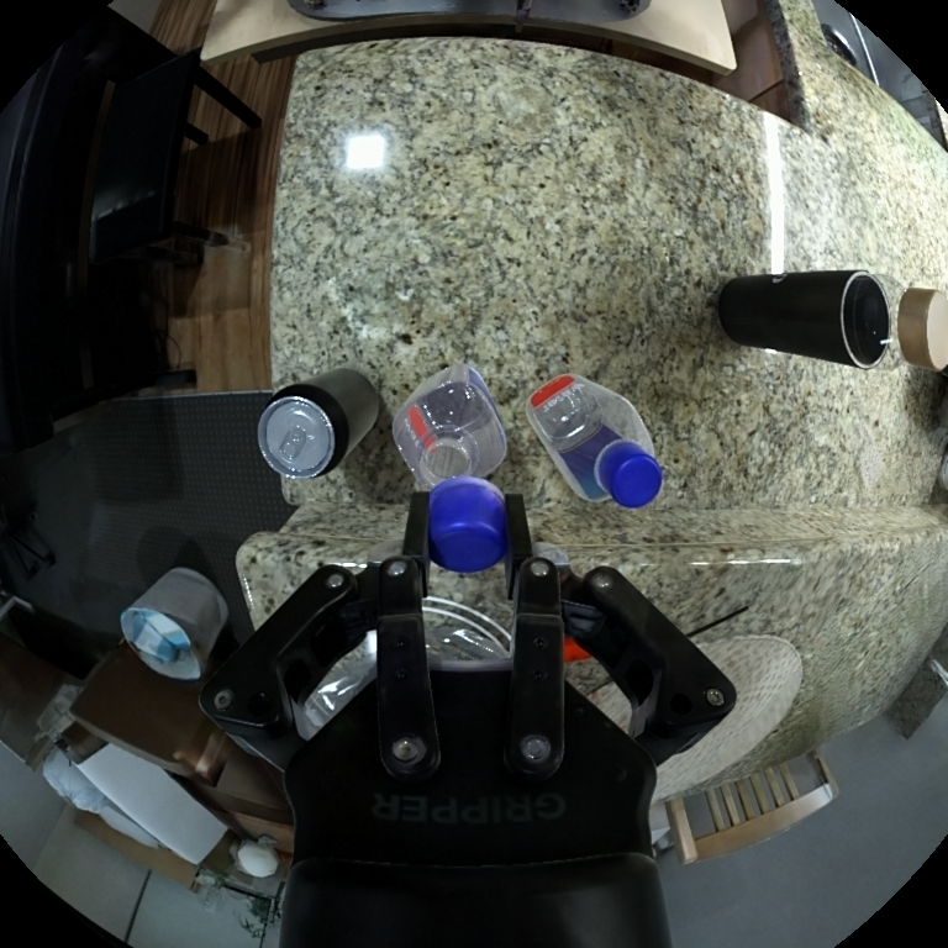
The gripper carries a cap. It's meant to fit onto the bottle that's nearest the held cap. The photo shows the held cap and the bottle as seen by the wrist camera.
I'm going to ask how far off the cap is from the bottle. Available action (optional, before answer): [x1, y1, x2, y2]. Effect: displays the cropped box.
[380, 400, 560, 580]
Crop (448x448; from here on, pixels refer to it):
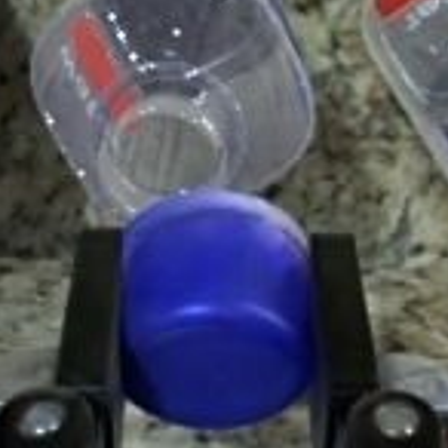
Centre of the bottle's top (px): x=162, y=168
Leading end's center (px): x=212, y=260
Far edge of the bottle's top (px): x=158, y=229
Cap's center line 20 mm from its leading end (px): x=213, y=361
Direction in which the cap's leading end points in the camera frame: [-0.02, -0.67, 0.74]
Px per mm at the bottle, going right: 5.2
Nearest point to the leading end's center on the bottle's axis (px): x=150, y=252
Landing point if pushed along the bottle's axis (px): x=212, y=175

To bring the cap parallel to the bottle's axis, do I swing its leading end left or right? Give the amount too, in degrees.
Right, 2°

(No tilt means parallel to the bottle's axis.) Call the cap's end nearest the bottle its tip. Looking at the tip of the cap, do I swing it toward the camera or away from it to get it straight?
Away

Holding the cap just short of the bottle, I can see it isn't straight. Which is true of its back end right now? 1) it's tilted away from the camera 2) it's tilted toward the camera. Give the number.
1
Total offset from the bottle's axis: 9.8 mm
